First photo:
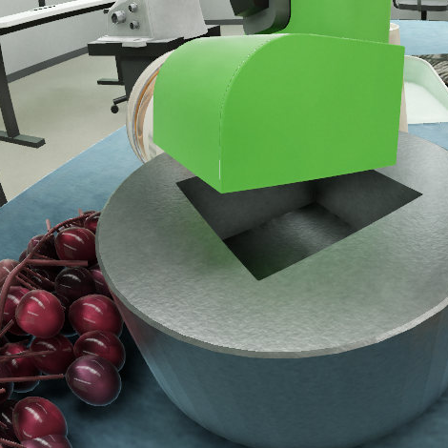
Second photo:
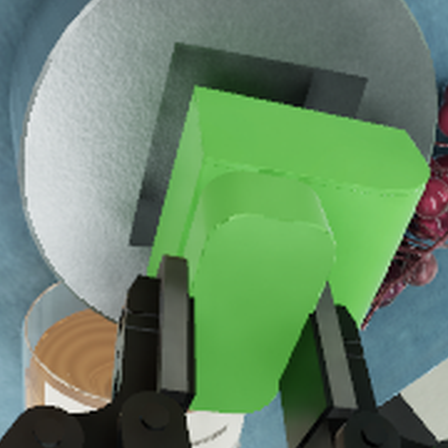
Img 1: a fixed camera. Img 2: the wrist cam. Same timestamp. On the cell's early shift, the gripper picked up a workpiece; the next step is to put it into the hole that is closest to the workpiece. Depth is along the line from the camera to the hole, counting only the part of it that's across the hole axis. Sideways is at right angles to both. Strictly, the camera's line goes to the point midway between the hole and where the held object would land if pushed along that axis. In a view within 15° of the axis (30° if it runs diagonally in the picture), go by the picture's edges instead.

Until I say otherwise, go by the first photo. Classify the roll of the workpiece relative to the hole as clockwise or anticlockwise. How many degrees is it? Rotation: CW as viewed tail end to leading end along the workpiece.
Anticlockwise, 1°
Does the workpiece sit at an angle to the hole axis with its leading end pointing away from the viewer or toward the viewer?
Toward
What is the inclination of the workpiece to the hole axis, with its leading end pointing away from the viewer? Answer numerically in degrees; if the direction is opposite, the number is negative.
-13
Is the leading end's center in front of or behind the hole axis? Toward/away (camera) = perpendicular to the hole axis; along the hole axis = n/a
Behind
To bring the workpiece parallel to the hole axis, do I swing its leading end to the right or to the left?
Right
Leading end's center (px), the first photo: (266, 154)
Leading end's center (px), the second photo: (273, 202)
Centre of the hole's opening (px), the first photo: (291, 191)
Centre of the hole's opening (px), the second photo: (250, 160)
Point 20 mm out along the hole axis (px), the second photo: (276, 190)
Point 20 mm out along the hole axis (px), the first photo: (287, 137)
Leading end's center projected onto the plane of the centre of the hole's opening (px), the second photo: (257, 183)
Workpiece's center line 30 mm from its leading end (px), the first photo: (270, 64)
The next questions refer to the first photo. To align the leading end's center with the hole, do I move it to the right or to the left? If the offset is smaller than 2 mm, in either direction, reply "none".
Right
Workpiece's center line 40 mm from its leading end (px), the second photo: (297, 291)
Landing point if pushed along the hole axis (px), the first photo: (269, 186)
